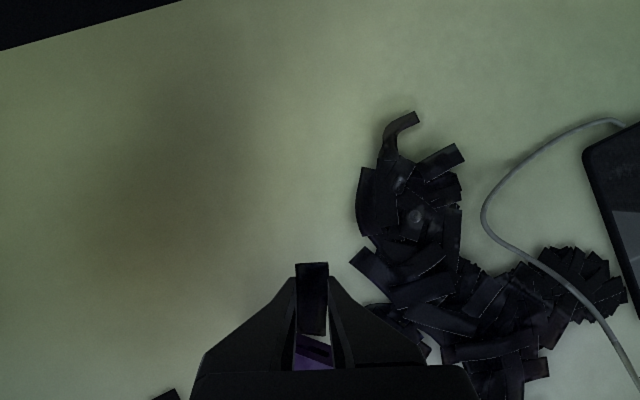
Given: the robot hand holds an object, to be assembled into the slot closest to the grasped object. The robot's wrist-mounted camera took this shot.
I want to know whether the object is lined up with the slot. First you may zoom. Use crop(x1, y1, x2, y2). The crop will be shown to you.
crop(250, 230, 410, 390)
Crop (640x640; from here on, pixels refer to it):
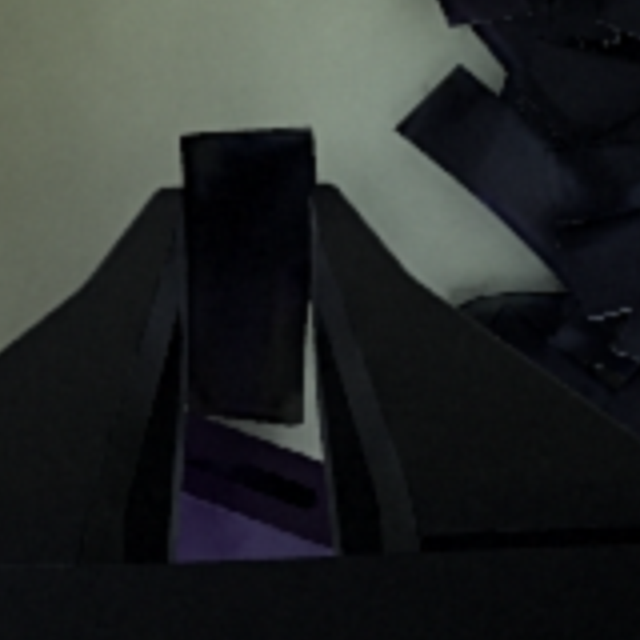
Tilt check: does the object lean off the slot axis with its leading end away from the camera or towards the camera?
Away
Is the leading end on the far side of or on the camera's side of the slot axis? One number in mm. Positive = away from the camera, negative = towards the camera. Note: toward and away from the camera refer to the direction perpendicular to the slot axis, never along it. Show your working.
Leading end at [244, 419], slot at [251, 476]
Gap along the axis ≈ 2.9 mm
Pushed straight in, it lands at [238, 435]
Its miss has a component of 32.5 px away from the camera
Scale that way ≈ 5.72 px/mm
Offset = 32.5 / 5.72 = 5.7 mm
Answer: +5.7
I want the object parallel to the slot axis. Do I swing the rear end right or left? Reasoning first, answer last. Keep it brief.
Leading end at [244, 419]
30 mm back along its center line: [252, 248]
If it were straight, that would be at [313, 241]
The difference has a component of 53.0 px left
At about 8.22 px/mm, that's 53.0 / 8.22 = 6.4 mm
Its rear end leans asin(6.4 / 30) = 12° that way, so its leading end points right
Answer: Right
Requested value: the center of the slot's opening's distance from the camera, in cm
19.5 cm
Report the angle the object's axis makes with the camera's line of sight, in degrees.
40
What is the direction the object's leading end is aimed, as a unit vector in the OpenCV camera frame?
[-0.04, 0.88, 0.48]
